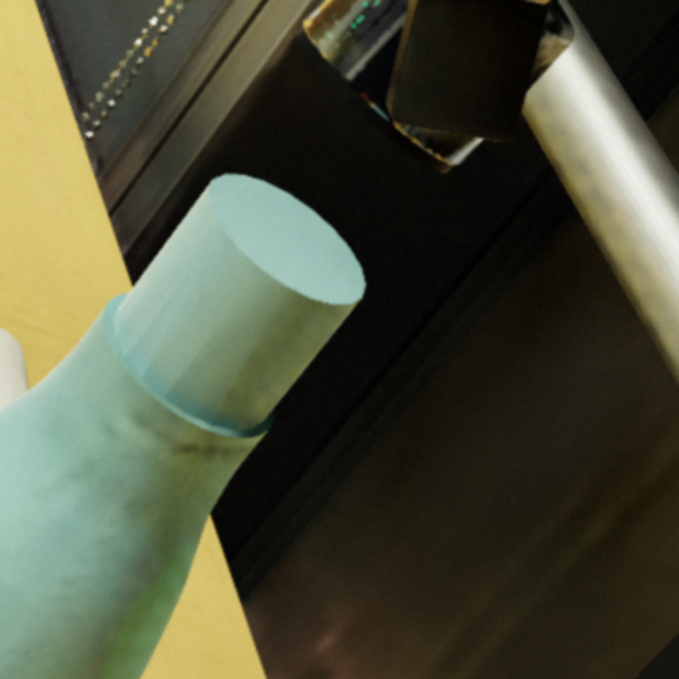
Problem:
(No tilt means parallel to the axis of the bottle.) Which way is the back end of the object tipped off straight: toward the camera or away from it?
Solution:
The back end is tipped away from the camera.

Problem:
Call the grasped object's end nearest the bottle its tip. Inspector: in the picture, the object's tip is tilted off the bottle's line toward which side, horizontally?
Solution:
Left

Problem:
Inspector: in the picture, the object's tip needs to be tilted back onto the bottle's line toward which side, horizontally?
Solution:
Right

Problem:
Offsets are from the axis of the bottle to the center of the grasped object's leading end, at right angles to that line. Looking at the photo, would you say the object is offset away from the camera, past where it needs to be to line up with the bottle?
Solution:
Yes

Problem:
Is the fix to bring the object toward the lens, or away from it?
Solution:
Toward the lens, 28.7 mm.

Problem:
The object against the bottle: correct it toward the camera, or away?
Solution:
toward the camera
